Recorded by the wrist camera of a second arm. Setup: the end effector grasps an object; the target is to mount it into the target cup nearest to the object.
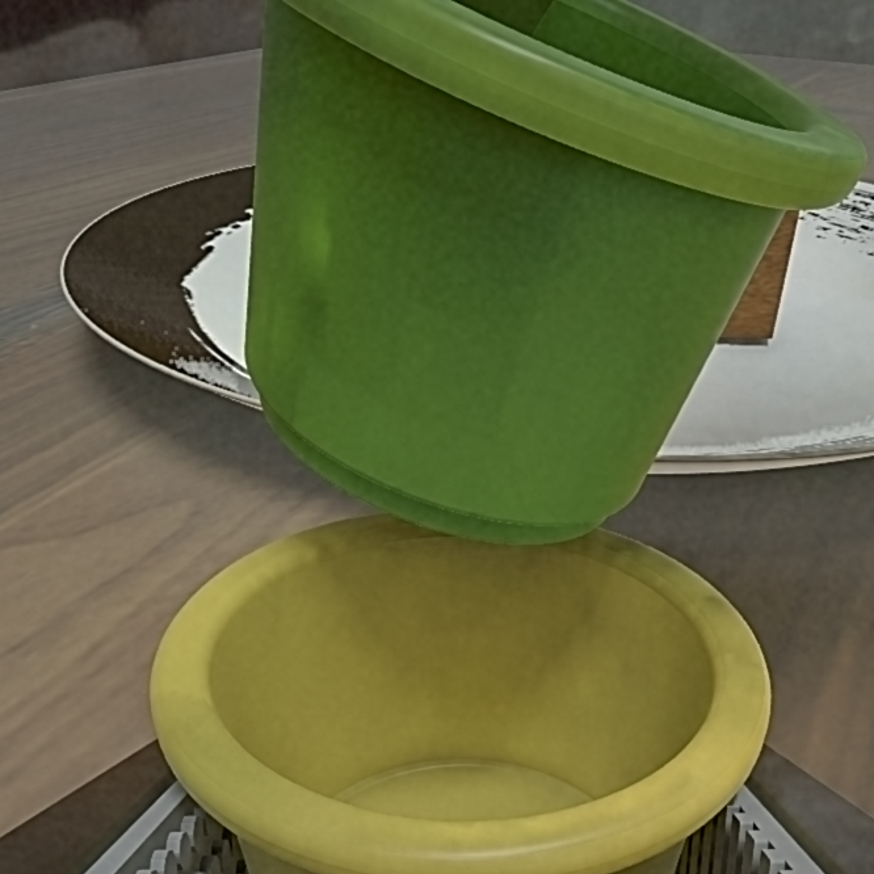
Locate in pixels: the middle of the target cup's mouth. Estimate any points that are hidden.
(464, 640)
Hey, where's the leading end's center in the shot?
(444, 437)
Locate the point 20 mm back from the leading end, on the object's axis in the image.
(506, 217)
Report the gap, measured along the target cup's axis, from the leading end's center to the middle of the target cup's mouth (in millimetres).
9
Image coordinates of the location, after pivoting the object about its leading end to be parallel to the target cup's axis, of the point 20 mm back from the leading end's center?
(441, 201)
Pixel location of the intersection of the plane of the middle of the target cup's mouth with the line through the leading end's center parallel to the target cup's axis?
(445, 521)
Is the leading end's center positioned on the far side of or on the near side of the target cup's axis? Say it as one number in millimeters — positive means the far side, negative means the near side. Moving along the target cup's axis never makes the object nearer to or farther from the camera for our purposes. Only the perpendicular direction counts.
23
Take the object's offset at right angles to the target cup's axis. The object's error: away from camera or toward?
Away from the camera.
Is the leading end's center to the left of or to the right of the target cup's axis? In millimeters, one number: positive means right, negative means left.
-2
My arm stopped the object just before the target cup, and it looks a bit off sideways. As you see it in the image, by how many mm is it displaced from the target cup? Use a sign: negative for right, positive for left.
+2 mm
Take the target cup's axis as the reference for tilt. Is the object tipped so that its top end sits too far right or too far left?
right
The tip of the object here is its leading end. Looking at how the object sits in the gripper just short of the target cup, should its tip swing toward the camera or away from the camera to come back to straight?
Its tip should swing 3.1° toward the camera.
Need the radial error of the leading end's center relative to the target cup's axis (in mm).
23
